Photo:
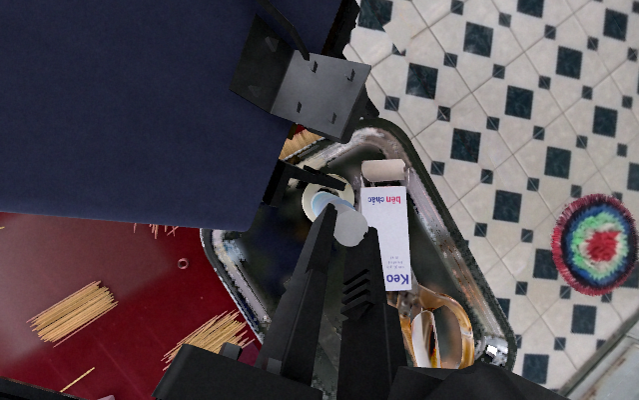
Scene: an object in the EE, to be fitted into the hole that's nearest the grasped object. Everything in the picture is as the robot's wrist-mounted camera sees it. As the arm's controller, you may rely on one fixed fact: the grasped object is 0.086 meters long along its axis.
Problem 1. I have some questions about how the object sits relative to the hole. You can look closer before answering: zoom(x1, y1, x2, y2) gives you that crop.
zoom(270, 150, 370, 250)
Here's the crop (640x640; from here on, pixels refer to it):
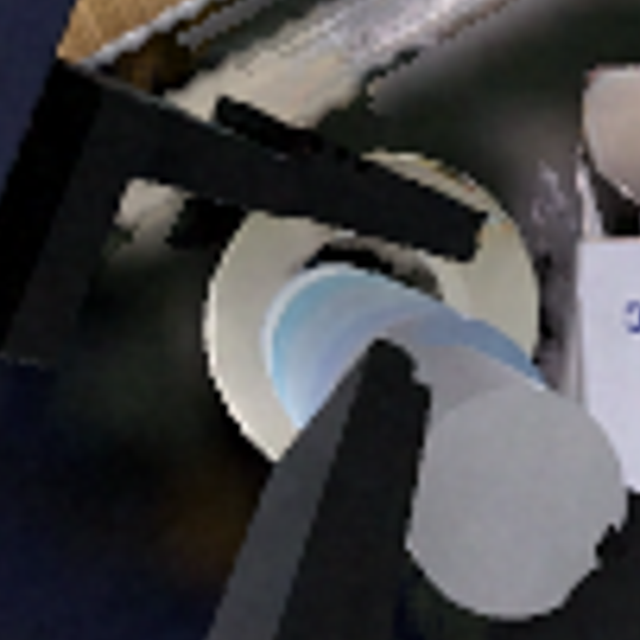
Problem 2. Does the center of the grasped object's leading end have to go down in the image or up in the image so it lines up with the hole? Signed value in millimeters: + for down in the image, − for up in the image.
-3
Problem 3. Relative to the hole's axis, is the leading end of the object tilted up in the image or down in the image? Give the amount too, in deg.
Up, 6.9°
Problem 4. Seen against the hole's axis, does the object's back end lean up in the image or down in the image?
Down
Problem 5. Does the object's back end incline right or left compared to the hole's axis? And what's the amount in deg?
Right, 1.2°
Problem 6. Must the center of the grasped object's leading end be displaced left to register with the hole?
No
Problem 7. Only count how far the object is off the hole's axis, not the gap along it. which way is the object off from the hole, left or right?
left
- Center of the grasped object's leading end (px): (335, 341)
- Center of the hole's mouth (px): (377, 320)
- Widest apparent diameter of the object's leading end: 152 px
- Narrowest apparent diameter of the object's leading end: 145 px
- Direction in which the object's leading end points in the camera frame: [-0.14, -0.12, 0.98]
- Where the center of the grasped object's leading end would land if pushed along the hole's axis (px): (332, 340)
